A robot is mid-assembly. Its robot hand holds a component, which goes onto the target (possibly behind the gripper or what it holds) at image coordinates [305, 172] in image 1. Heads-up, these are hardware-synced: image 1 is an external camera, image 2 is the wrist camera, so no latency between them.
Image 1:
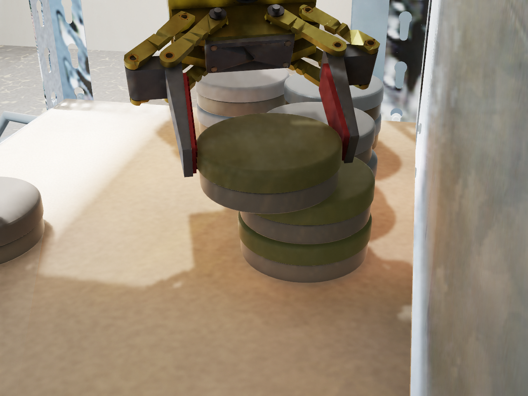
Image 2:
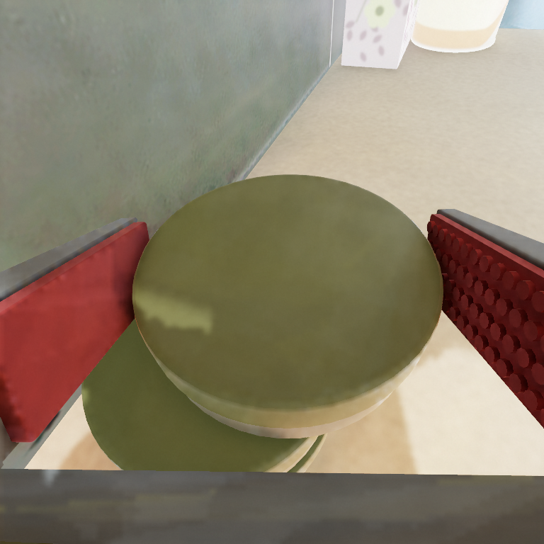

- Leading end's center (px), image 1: (269, 180)
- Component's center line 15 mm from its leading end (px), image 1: (268, 156)
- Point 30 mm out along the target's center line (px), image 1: (306, 123)
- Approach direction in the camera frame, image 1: [0.01, 0.88, 0.47]
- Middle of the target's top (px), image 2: (212, 339)
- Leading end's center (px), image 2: (285, 310)
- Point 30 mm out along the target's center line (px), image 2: (187, 276)
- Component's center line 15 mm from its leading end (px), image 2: (284, 279)
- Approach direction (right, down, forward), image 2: [0.07, 0.65, 0.76]
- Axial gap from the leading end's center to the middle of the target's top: 1.3 mm
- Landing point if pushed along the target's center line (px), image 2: (285, 313)
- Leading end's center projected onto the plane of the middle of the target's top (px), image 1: (269, 182)
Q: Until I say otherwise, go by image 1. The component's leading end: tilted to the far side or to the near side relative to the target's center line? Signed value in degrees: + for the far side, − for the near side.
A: 1
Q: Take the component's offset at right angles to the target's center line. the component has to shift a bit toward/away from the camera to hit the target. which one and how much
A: away, 13.2 mm
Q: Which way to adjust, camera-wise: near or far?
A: Far.
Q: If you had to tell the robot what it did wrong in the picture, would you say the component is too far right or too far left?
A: I'd say it's too far left.
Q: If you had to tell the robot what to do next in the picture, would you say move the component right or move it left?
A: I'd say move it right.
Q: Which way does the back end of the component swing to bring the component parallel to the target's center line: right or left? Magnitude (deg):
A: Right, 1 degree
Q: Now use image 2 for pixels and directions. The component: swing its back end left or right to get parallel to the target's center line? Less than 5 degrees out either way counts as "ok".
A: ok
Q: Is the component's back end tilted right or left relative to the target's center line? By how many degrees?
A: Right, 1 degree
